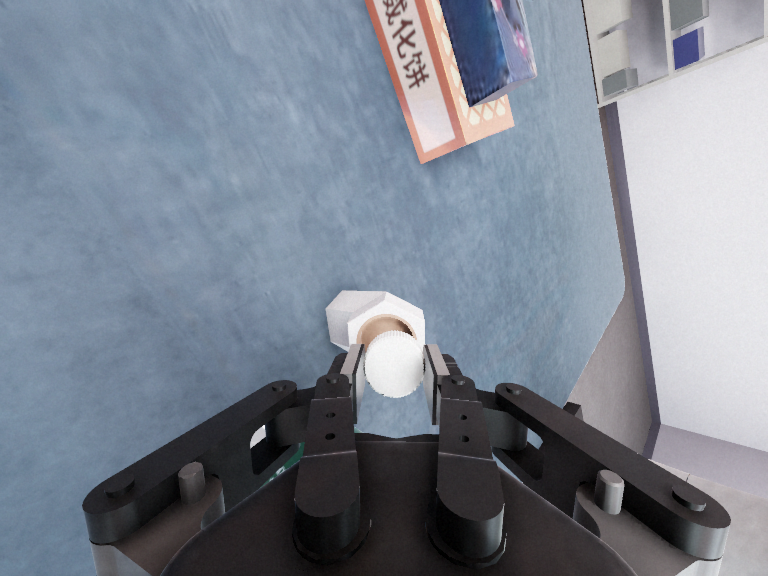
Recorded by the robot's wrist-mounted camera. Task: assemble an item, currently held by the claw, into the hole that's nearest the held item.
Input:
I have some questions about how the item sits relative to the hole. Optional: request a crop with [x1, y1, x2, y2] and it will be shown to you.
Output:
[330, 280, 470, 420]
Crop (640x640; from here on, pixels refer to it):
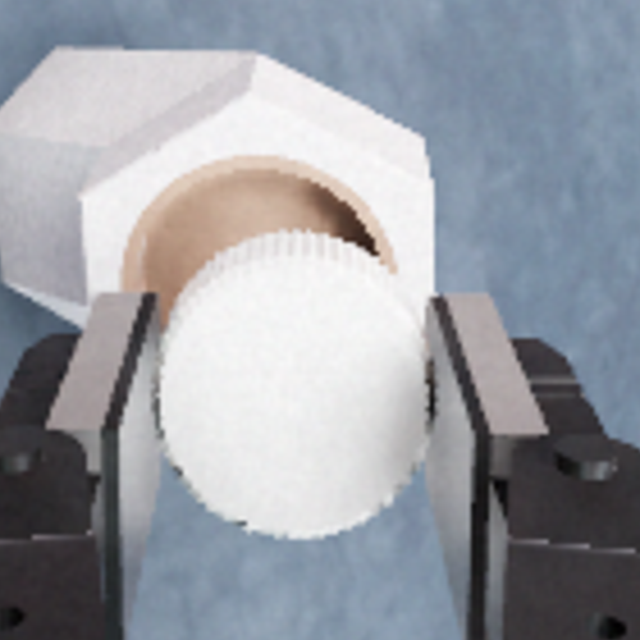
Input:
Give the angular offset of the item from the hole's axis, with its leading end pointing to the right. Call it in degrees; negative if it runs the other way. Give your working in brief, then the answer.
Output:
Leading end at [294, 363]
10 mm back along its center line: [293, 389]
If it were straight, that would be at [292, 404]
The difference has a component of 0.1 px to the right
At about 9.26 px/mm, that's 0.1 / 9.26 = 0.0 mm
Its rear end leans asin(0.0 / 10) = 0° that way
=> 0
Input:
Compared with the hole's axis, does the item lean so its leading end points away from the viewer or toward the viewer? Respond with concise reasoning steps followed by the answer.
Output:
If it were straight, the item would be seen about 26° from end-on
It's seen about 15° from end-on
Its rear end leans 26 - 15 = 11° toward the viewer, so its leading end points away from the viewer
=> away
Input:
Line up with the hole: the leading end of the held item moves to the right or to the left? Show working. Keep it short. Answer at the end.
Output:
Leading end at [294, 363], hole at [258, 288]
Gap along the axis ≈ 23.4 mm
Pushed straight in, it lands at [299, 285]
Its miss has a component of 40.7 px to the right
Scale that way ≈ 7.59 px/mm
Offset = 40.7 / 7.59 = 5.4 mm
=> left
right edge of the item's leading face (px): [429, 378]
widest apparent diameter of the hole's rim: 250 px
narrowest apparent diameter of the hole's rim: 232 px
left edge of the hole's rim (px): [135, 274]
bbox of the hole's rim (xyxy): [135, 169, 383, 403]
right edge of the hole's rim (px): [383, 302]
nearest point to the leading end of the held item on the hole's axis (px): [247, 367]
